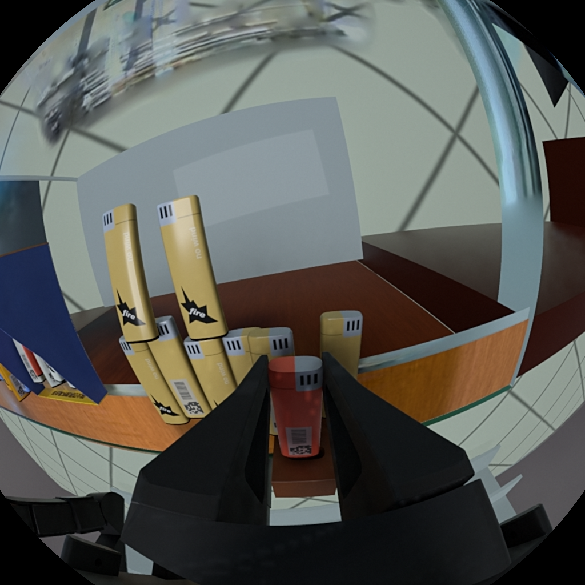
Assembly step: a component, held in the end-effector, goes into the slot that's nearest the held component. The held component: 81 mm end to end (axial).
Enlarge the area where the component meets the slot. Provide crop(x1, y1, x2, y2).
crop(200, 340, 380, 520)
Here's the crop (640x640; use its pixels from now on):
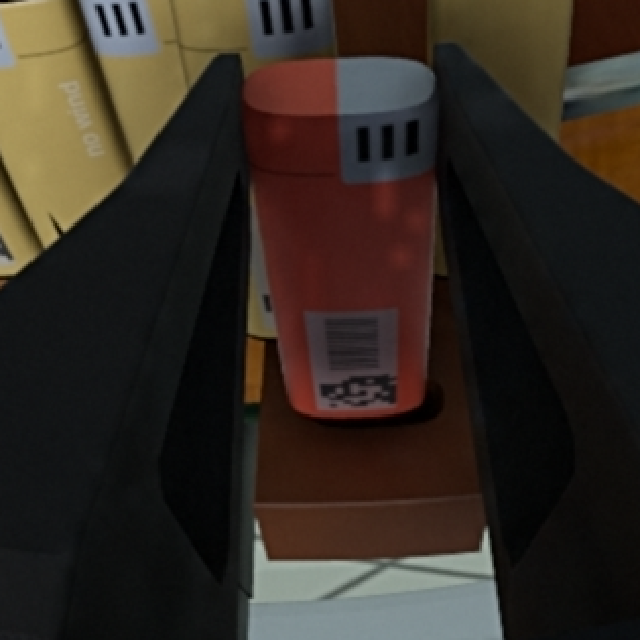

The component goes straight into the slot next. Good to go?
No. Tilt the component's rear end 6° away from the camera, pivoting on its leading end. Shift the component 3.4 mm right. Then push it straight in.

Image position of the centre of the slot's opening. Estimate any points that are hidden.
[375, 401]

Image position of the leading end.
[356, 395]

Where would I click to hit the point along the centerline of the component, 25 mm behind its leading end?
[352, 328]

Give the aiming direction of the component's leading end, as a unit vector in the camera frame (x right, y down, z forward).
[0.05, 0.91, 0.42]

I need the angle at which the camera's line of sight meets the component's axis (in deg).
28

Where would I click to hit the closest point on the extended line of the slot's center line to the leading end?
[375, 393]

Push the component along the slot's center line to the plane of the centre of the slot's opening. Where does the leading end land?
[357, 403]

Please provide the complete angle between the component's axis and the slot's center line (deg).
6
